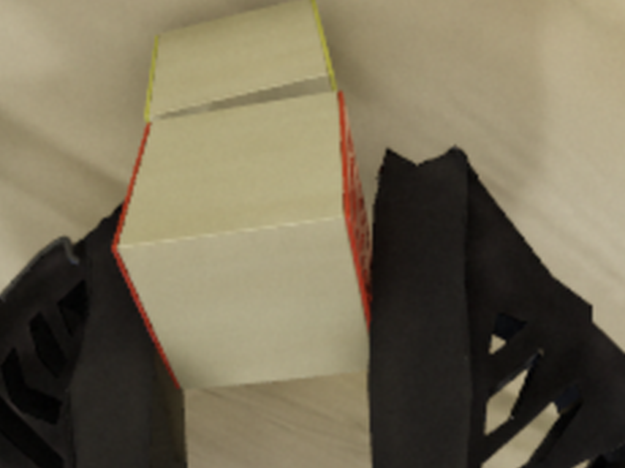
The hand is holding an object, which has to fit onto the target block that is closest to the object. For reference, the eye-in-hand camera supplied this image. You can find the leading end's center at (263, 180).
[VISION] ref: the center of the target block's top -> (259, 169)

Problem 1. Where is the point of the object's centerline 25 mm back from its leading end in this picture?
(255, 293)

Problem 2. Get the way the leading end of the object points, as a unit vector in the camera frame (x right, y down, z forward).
[0.04, -0.56, 0.83]

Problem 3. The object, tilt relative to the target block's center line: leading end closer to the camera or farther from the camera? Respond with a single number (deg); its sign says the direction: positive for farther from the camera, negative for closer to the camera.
-1

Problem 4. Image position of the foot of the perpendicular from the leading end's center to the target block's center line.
(260, 183)

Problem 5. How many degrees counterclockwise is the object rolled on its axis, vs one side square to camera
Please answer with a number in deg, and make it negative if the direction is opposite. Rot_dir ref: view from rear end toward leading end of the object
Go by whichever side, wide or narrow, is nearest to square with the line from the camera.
16

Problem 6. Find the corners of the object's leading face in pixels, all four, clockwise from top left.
(147, 121), (342, 88), (370, 235), (196, 258)

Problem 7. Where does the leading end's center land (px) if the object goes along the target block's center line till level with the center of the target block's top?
(262, 167)

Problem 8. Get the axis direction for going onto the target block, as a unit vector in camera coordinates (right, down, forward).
[-0.05, -0.54, 0.84]

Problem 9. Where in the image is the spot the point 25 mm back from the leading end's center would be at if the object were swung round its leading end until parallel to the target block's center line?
(273, 291)

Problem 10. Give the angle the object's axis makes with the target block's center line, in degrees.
6°
